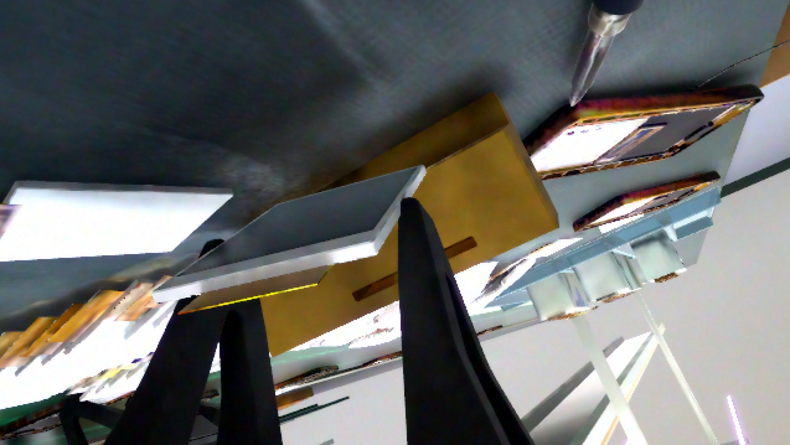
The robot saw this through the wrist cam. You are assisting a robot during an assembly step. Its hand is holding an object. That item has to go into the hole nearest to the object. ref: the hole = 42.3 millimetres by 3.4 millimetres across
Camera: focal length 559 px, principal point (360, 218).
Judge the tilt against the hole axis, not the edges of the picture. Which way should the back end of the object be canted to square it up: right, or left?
It should be canted left.
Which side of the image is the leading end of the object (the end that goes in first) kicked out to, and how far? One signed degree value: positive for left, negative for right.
5°
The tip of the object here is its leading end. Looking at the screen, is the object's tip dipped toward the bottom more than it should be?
No
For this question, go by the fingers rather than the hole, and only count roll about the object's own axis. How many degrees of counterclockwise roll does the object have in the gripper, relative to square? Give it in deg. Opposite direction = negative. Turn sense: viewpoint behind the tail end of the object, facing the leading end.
2
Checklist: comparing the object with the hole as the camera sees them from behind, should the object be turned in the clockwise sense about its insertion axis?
No
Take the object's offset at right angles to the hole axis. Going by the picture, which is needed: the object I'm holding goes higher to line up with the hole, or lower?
lower
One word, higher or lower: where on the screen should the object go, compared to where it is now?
lower
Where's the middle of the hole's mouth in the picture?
(411, 270)
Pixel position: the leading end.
(348, 188)
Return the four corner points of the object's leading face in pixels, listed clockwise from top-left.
(276, 203), (424, 163), (427, 172), (279, 211)
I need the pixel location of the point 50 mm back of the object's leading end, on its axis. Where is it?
(278, 259)
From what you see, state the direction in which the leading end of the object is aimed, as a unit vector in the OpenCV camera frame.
[0.22, -0.30, 0.93]
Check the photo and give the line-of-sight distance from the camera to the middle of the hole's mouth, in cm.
16.8 cm
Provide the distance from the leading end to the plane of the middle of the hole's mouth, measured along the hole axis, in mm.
22 mm
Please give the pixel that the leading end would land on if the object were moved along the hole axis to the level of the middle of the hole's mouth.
(373, 176)
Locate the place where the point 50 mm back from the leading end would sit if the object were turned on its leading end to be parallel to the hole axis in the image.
(254, 235)
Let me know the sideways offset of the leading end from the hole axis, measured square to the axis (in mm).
30 mm
